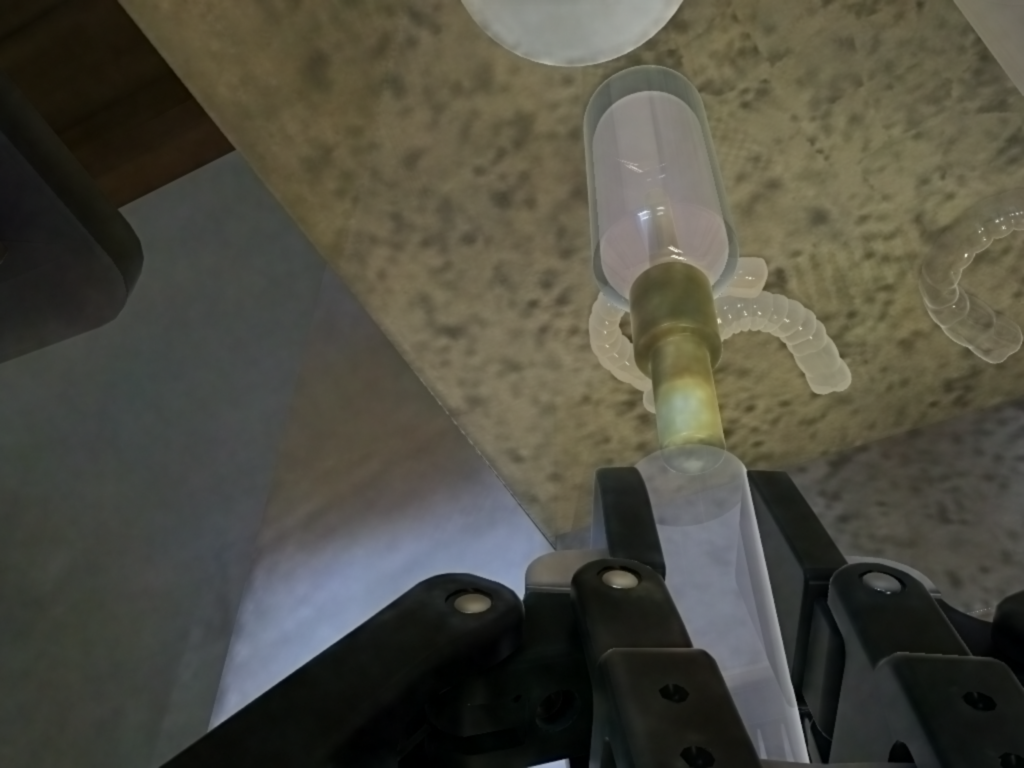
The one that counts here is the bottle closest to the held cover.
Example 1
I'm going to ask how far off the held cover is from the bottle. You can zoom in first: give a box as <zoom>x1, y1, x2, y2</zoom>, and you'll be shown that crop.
<zoom>530, 150, 1000, 620</zoom>
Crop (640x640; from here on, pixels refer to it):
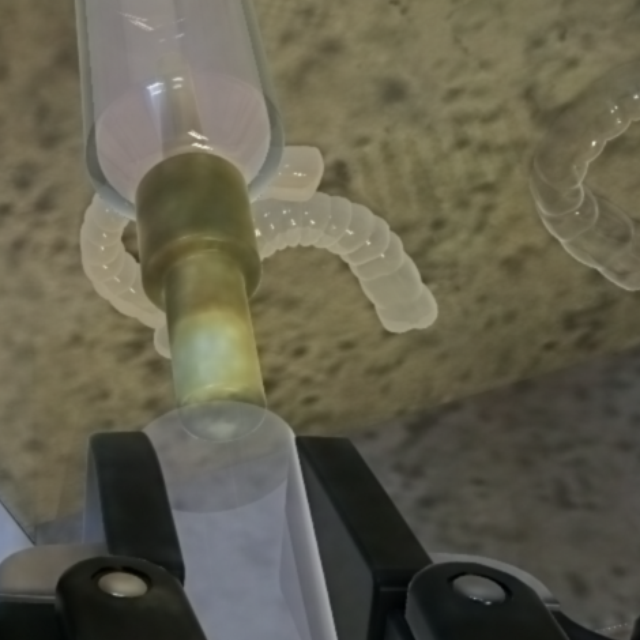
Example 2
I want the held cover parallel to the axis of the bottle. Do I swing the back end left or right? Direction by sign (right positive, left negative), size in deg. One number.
-1.4
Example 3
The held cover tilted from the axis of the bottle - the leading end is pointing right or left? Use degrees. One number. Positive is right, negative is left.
-1.4
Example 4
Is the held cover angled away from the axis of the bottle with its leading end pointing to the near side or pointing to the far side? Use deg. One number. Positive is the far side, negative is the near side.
0.8
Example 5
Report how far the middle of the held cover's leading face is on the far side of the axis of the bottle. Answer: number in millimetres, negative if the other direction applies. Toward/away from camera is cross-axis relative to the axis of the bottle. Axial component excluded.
-8.9
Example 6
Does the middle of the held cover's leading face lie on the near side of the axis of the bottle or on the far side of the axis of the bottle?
Near side
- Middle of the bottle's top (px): (223, 417)
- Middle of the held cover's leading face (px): (211, 458)
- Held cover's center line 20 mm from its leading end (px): (233, 590)
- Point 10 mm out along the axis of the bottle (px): (231, 473)
